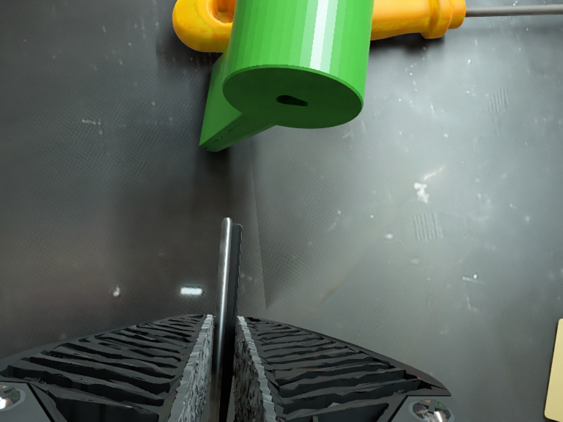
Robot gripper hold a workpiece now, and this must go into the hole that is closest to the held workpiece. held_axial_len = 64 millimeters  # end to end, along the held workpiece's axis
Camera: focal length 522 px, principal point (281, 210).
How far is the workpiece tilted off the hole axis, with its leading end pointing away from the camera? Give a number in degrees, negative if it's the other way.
0

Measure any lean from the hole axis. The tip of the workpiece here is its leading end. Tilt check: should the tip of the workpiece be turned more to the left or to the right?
right

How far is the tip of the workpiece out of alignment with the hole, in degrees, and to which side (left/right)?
5 degrees, left

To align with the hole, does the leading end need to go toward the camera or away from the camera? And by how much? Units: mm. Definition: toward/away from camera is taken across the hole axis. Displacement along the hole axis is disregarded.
Away, 0.9 mm

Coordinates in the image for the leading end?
(232, 219)

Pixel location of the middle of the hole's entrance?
(291, 101)

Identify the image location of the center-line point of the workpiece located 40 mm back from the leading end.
(219, 397)

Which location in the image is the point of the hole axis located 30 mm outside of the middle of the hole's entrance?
(276, 217)

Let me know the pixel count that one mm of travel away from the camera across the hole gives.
1.7

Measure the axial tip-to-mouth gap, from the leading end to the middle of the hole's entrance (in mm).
32.0 mm

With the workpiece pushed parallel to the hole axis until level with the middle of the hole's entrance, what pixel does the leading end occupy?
(251, 94)

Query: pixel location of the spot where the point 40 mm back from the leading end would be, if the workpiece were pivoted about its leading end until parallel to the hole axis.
(205, 395)

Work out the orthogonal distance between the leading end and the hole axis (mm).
10.2 mm
